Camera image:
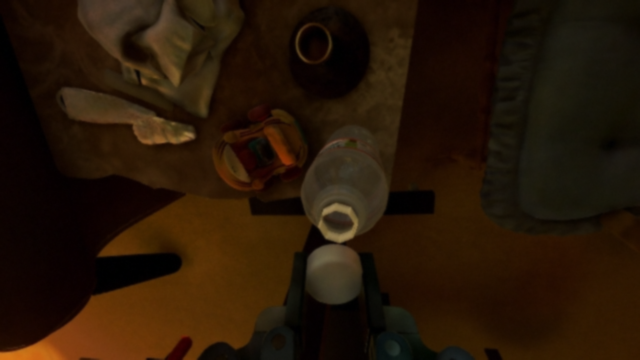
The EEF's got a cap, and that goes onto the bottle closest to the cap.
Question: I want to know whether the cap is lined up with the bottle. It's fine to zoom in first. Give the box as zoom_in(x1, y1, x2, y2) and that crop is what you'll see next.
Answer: zoom_in(270, 160, 410, 300)
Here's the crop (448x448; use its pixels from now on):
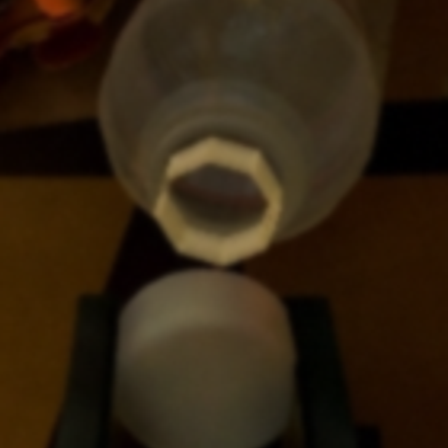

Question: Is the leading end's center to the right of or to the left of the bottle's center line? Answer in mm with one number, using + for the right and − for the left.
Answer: 1.9

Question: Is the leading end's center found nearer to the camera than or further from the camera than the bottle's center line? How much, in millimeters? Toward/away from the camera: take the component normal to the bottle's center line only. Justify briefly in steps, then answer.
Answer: Leading end at [204, 343], bottle at [216, 211]
Gap along the axis ≈ 24.9 mm
Pushed straight on, it lands at [219, 253]
Its miss has a component of 40.1 px further from the camera
Scale that way ≈ 4.73 px/mm
Offset = 40.1 / 4.73 = 8.5 mm
Answer: 8.5 mm further

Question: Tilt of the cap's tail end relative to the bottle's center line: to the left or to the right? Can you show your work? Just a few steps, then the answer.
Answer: Leading end at [204, 343]
10 mm back along its center line: [206, 391]
If it were straight, that would be at [196, 390]
The difference has a component of 10.1 px to the right
At about 7.02 px/mm, that's 10.1 / 7.02 = 1.4 mm
Its tail end leans asin(1.4 / 10) = 8° that way, so its leading end points to the left
Answer: right

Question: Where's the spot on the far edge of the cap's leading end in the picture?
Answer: [191, 413]

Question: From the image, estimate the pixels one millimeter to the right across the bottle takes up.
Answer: 5.6
